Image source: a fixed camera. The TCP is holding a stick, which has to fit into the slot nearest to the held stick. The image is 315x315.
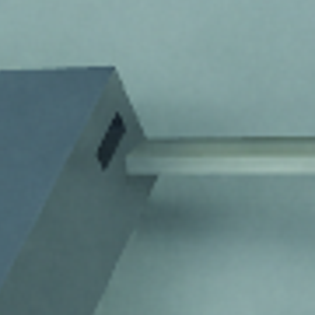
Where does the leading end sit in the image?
[137, 155]

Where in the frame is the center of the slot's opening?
[111, 141]

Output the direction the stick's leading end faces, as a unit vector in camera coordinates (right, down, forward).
[-0.85, -0.01, 0.53]

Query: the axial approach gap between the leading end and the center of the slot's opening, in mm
2 mm

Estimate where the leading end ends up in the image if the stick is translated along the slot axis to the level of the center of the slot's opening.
[124, 156]

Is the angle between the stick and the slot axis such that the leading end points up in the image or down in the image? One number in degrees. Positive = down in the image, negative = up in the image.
-1

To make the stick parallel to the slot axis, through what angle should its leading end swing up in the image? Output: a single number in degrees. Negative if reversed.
-1

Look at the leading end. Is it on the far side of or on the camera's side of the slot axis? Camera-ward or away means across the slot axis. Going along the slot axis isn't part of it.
far side

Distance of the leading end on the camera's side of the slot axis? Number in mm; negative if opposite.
-3

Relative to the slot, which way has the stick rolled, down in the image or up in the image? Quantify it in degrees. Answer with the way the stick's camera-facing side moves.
Unclear from this view: somewhere between 45° up and 16° up. I'd look again from closer, or from another side.

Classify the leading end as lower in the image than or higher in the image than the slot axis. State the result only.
lower

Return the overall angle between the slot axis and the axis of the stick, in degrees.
1°
